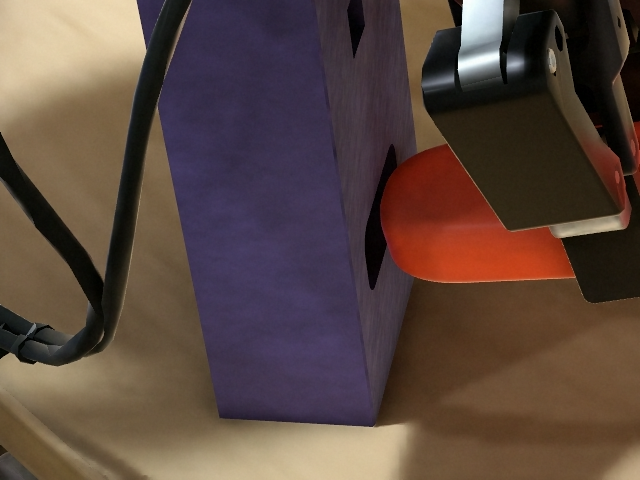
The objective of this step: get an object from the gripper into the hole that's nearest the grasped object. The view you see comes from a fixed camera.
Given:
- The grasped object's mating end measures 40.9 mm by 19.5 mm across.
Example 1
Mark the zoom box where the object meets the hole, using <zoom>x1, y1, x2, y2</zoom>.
<zoom>280, 140, 550, 410</zoom>
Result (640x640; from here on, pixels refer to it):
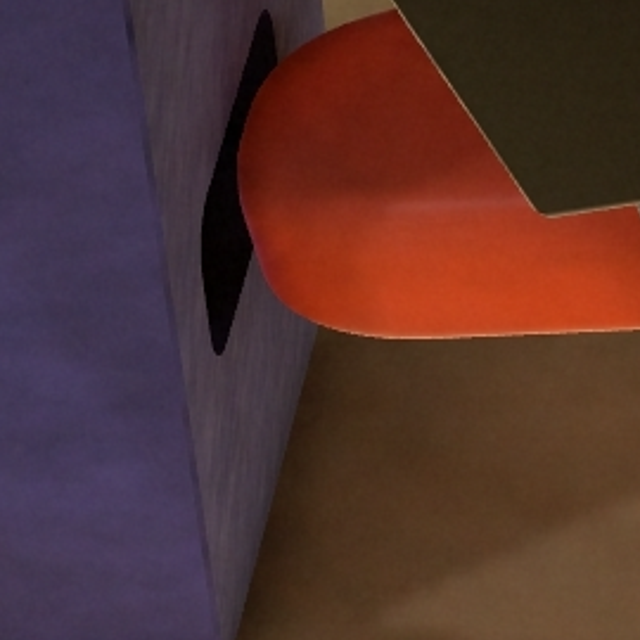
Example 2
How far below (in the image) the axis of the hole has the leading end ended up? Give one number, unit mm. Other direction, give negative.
0.1
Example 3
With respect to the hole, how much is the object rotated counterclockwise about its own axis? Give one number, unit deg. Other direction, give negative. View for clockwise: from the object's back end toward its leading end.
2
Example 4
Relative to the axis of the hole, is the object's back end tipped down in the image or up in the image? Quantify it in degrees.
6° up
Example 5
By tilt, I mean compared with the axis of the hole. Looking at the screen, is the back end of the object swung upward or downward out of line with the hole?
upward
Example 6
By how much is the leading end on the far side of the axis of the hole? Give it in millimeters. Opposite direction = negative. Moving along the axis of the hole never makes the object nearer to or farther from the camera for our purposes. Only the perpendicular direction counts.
-0.3
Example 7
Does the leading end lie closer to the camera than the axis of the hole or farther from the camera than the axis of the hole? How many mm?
0.3 mm closer
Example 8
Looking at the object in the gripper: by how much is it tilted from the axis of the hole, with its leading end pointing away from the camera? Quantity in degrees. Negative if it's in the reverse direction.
5
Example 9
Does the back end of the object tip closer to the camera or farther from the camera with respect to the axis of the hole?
Closer
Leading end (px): [256, 181]
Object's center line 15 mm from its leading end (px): [392, 171]
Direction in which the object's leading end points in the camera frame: [-0.95, 0.07, 0.31]
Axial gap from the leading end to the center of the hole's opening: 1.6 mm
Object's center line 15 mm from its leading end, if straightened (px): [395, 186]
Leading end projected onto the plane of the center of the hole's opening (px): [242, 181]
